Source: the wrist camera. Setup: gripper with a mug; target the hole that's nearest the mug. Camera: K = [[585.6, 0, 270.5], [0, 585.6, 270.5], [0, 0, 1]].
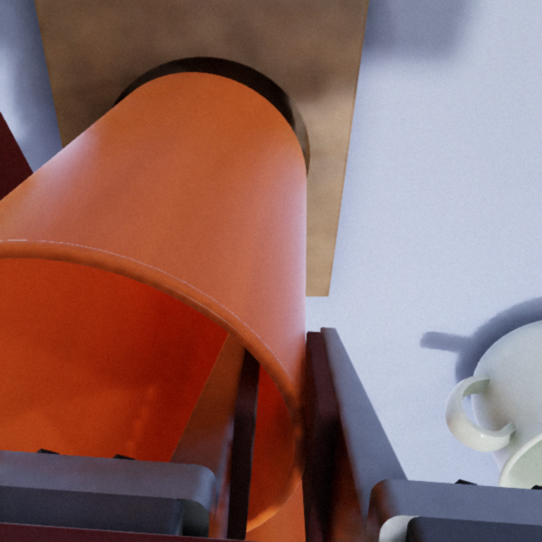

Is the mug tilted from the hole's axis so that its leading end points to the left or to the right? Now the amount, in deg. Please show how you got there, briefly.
Leading end at [203, 175]
50 mm back along its center line: [164, 261]
If it were straight, that would be at [197, 267]
The difference has a component of 33.3 px to the left
At about 3.85 px/mm, that's 33.3 / 3.85 = 8.6 mm
Its back end leans asin(8.6 / 50) = 10° that way, so its leading end points to the right
So: right, 10°

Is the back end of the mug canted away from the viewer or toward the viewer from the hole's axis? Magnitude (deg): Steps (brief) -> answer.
Leading end at [203, 175]
50 mm back along its center line: [164, 261]
If it were straight, that would be at [197, 267]
The difference has a component of 2.2 px toward the viewer
At about 3.02 px/mm, that's 2.2 / 3.02 = 0.7 mm
Its back end leans asin(0.7 / 50) = 1° that way, so its leading end points away from the viewer
So: toward, 1°
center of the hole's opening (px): [207, 161]
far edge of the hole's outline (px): [202, 244]
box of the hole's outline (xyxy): [102, 56, 310, 245]
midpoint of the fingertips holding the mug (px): [281, 377]
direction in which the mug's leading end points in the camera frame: [0.11, -0.58, 0.80]
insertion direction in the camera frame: [-0.06, -0.61, 0.79]
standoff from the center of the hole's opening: 10.1 mm
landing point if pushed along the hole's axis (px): [204, 160]
